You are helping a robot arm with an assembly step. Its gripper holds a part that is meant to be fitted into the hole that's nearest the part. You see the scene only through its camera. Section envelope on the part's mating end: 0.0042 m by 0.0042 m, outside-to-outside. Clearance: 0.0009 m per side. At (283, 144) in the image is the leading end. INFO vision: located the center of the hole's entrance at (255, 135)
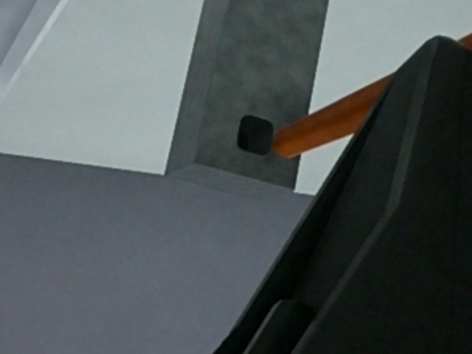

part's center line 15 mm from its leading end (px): (324, 126)
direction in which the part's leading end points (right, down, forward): [-0.44, 0.28, 0.85]
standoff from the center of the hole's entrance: 4.3 mm
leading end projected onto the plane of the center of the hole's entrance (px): (272, 148)
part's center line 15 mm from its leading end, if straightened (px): (323, 128)

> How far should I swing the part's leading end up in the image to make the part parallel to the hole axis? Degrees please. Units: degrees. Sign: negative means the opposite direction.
+1

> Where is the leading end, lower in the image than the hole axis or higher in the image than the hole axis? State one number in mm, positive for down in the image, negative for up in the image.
+3.1

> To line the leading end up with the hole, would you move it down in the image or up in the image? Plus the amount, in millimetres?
3.1 mm up

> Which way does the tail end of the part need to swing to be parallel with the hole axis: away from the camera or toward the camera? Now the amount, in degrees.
1° toward

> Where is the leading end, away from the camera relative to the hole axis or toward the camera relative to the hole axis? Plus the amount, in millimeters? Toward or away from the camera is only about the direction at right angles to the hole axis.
2.0 mm away

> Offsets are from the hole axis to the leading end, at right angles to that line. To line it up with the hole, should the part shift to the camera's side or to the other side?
the camera's side

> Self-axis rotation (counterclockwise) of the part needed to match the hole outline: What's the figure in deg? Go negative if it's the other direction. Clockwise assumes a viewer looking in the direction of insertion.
+14

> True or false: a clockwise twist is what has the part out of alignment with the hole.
True
